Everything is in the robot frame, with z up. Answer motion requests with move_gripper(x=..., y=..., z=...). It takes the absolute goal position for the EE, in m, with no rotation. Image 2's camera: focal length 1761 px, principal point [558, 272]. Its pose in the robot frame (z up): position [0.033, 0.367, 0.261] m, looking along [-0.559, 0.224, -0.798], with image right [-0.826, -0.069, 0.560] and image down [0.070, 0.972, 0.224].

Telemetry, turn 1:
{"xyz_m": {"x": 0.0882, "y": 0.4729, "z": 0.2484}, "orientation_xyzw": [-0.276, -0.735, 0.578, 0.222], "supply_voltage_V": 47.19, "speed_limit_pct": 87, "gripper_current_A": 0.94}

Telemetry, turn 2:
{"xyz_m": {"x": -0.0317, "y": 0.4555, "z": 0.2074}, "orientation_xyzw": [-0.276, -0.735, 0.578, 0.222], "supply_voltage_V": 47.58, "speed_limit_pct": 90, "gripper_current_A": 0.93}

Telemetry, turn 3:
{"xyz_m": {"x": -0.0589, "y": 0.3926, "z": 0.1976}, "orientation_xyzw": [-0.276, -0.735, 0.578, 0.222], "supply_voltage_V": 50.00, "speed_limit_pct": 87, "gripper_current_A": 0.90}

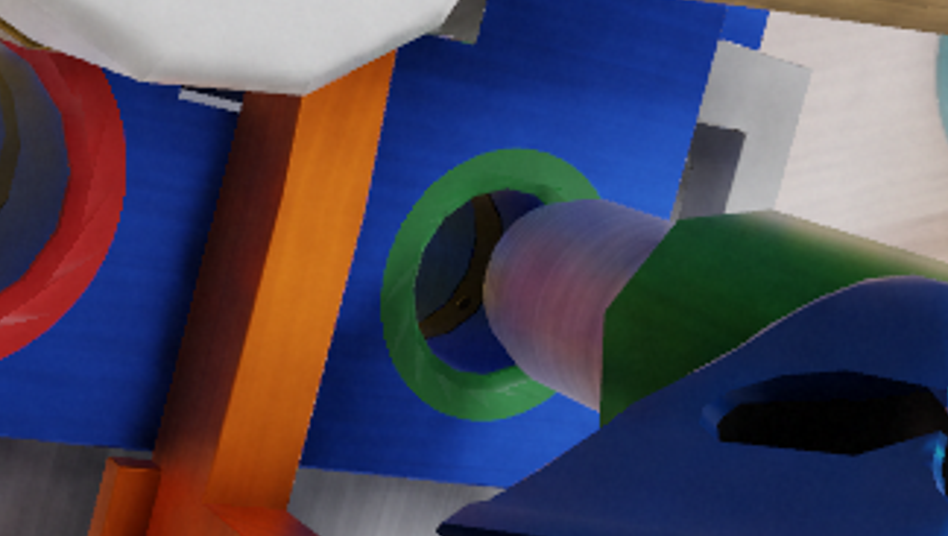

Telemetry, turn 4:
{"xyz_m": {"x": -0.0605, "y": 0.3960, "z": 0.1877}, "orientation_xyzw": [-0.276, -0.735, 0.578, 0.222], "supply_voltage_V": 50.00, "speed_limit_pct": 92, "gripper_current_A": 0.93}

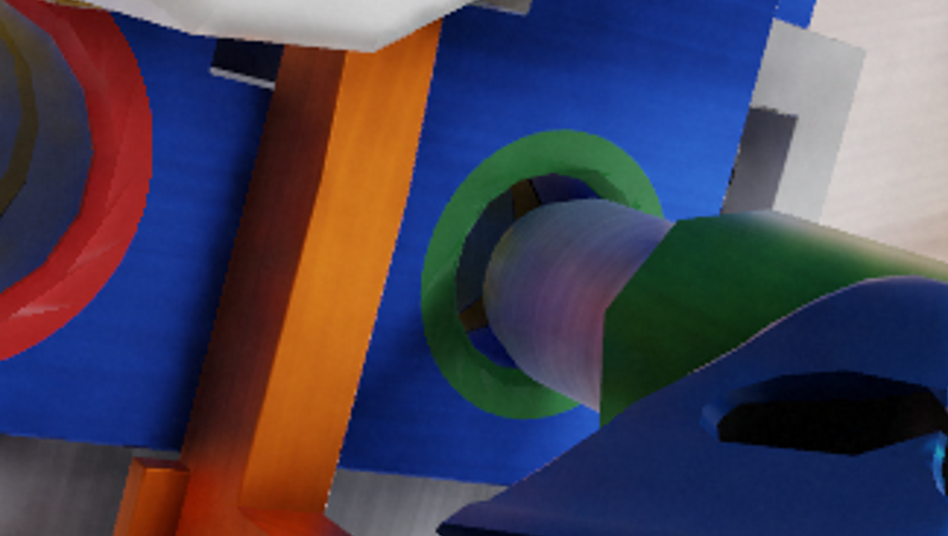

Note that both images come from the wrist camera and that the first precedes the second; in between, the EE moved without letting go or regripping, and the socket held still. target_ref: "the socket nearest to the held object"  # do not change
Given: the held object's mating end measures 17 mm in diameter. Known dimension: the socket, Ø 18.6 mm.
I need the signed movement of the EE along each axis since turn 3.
{"x": -0.0016, "y": 0.0034, "z": -0.0099}
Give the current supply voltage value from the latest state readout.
50.00 V
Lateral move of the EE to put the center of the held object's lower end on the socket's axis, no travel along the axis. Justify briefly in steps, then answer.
Now at {"x": -0.0605, "y": 0.3960, "z": 0.1877}
Move by {"x": -0.0016, "y": 0.0003, "z": 0.0000}
x: -0.0605 - 0.0016 = -0.0621
y: 0.3960 + 0.0003 = 0.3963
z: 0.1877 + 0.0000 = 0.1877
Final answer: move_gripper(x=-0.0621, y=0.3963, z=0.1877)
